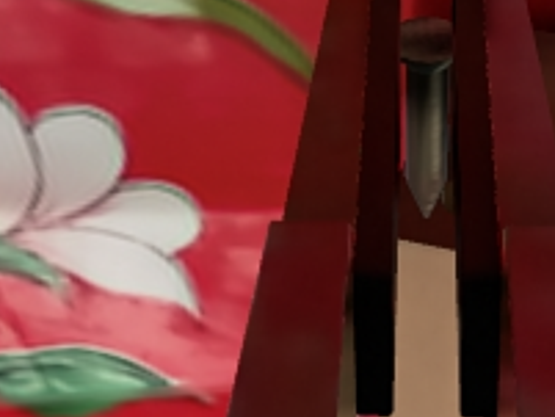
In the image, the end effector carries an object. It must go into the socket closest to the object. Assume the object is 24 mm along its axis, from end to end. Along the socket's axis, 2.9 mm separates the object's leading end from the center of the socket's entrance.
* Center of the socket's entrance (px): (474, 198)
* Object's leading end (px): (426, 216)
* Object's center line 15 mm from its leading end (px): (426, 109)
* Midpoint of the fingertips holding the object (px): (426, 27)
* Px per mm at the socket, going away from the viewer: 6.1
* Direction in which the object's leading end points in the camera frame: [0.04, 0.88, 0.47]
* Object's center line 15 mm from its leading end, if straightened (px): (425, 111)
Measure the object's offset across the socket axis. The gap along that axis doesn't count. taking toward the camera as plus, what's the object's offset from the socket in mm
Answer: +6.3 mm
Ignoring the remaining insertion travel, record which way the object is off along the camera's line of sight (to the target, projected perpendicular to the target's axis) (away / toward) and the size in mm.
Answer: Toward, 6.3 mm
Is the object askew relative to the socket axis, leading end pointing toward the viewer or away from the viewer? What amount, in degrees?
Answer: Toward, 1°
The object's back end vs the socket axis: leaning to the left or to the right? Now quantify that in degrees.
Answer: 0°
